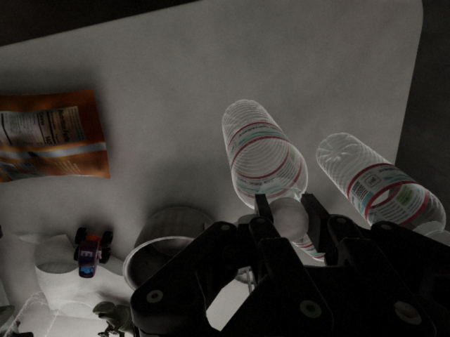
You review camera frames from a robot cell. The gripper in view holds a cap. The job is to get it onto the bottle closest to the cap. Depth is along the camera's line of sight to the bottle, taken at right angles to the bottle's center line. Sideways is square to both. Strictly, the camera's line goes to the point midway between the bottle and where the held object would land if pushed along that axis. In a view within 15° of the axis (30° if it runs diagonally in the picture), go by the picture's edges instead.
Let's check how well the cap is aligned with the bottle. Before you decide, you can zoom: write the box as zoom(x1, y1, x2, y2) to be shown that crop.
zoom(230, 170, 330, 270)
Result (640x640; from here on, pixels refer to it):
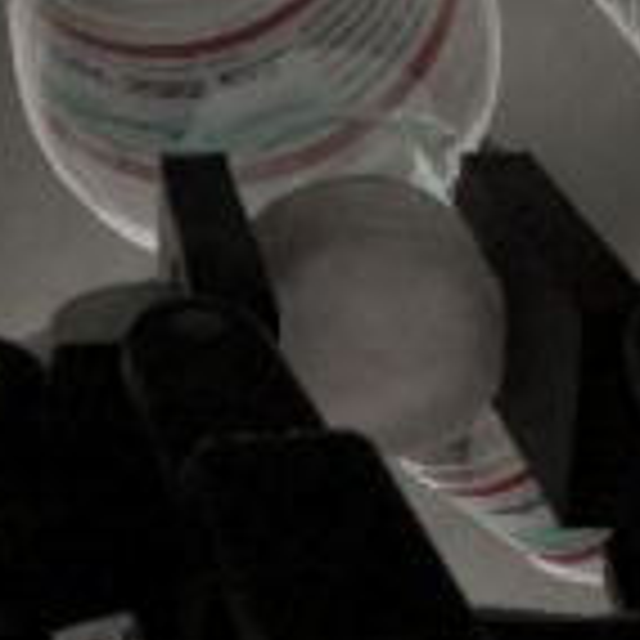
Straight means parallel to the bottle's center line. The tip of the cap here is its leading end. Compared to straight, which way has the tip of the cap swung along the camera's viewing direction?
Away from the camera
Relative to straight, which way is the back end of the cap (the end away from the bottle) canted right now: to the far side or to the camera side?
Camera side
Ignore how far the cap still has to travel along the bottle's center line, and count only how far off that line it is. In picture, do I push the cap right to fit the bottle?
Yes
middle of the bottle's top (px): (330, 211)
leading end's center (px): (351, 294)
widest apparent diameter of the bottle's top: 259 px
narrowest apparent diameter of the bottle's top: 191 px
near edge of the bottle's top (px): (288, 120)
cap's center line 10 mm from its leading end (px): (372, 344)
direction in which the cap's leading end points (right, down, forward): [0.04, -0.30, 0.95]
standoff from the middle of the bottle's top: 12.7 mm
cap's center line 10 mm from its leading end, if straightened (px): (382, 363)
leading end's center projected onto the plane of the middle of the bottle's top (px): (317, 217)
